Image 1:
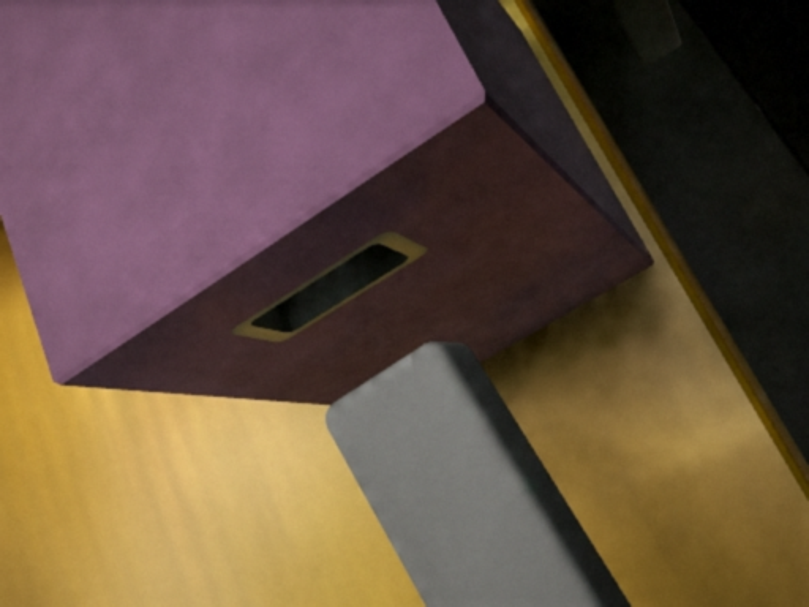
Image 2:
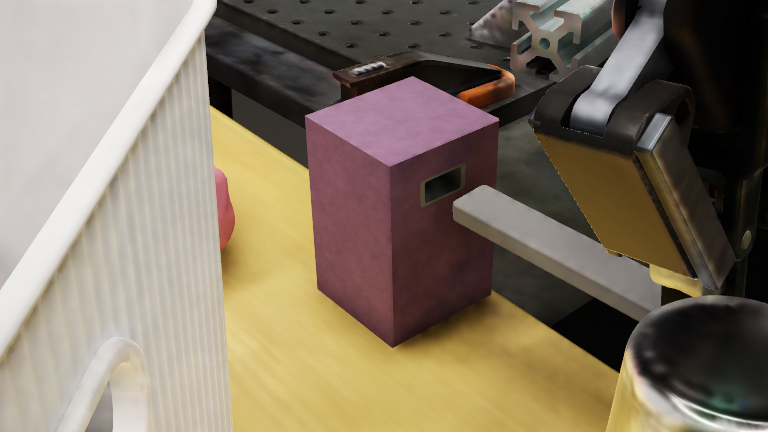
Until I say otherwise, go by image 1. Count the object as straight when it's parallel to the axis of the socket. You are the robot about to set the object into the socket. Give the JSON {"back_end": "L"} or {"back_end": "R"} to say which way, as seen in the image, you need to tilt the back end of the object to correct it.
{"back_end": "L"}
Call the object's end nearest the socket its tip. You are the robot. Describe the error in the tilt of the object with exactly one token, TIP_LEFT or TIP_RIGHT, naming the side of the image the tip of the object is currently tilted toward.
TIP_LEFT
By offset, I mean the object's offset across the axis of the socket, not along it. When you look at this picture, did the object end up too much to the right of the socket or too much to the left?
right
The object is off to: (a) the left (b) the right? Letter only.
b
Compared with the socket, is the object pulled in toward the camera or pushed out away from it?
Pushed out
